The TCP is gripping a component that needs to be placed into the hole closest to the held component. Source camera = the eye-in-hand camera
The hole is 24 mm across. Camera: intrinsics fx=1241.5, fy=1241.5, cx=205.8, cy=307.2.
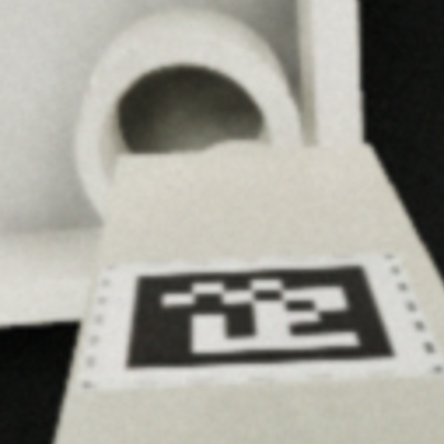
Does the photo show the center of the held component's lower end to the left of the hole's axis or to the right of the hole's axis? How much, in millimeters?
7 mm right
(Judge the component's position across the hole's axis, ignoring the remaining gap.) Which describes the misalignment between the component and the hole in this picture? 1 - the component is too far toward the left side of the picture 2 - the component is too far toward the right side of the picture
2
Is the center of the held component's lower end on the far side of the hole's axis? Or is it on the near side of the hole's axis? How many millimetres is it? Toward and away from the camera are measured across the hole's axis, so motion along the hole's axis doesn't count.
8 mm to the far side
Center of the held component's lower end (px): [241, 206]
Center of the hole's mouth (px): [185, 149]
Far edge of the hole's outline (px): [190, 230]
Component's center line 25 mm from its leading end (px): [248, 266]
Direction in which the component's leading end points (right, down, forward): [-0.01, -0.37, 0.93]
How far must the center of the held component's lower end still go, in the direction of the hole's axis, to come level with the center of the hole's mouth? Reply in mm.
Hard to tell when looking along the axis: about 0 to 17 mm. A look from the side would help.
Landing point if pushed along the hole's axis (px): [240, 198]
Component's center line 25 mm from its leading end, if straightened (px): [248, 266]
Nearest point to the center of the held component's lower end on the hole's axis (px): [185, 156]
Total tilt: 0°
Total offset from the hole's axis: 11 mm
